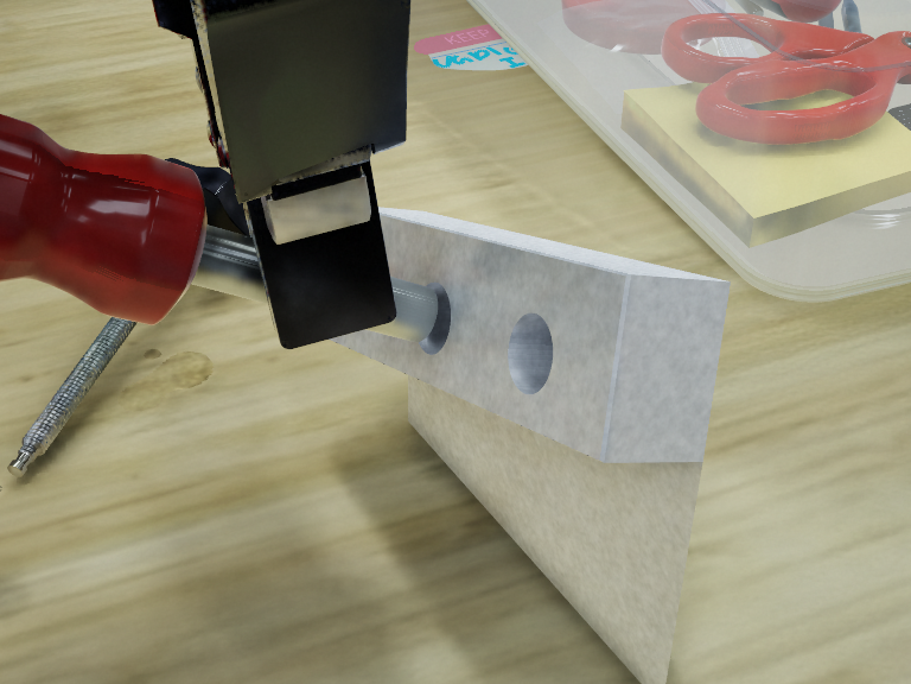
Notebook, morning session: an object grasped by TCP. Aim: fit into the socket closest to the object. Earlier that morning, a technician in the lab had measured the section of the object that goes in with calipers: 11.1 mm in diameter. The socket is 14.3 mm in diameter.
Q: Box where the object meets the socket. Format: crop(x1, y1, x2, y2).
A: crop(350, 230, 510, 390)
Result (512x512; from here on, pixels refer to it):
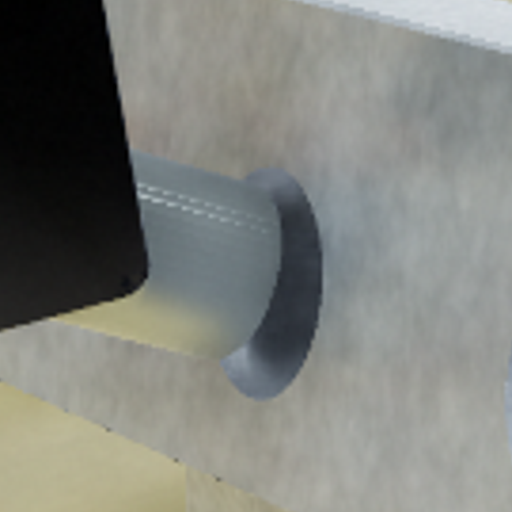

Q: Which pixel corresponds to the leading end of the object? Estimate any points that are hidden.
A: (240, 274)

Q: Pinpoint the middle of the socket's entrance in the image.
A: (264, 283)

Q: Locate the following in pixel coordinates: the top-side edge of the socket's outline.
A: (270, 166)

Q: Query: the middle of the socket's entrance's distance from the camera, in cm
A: 27.7 cm

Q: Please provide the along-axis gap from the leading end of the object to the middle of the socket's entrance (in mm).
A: 2.1

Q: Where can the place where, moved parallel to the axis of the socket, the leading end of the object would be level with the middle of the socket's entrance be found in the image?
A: (270, 276)

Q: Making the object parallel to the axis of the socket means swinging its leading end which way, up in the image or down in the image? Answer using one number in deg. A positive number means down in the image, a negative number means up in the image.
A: -11

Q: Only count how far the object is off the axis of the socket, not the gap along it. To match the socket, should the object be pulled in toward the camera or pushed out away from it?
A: Pushed out

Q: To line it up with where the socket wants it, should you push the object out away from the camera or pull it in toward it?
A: Push out

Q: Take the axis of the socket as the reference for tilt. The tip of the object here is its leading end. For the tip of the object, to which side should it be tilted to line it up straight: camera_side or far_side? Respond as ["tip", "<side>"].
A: ["tip", "far_side"]

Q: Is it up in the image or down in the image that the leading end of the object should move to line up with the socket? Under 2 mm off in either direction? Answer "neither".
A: neither
